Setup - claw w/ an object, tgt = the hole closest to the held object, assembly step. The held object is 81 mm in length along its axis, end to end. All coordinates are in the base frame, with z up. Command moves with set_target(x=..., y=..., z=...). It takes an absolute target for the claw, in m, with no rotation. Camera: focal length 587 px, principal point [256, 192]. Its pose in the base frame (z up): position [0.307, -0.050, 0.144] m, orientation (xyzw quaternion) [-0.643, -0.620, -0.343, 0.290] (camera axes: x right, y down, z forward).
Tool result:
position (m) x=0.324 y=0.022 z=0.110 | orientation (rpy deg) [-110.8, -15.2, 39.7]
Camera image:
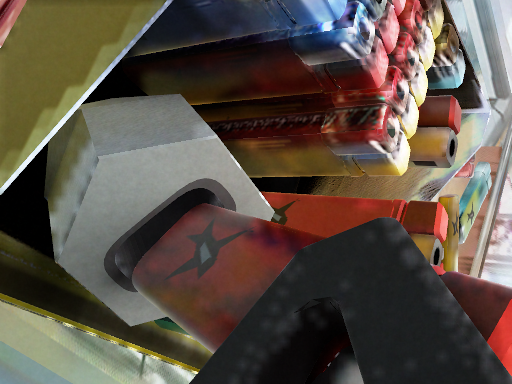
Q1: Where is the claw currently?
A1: x=0.324 y=0.022 z=0.110

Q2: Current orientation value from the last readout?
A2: [-110.8, -15.2, 39.7]
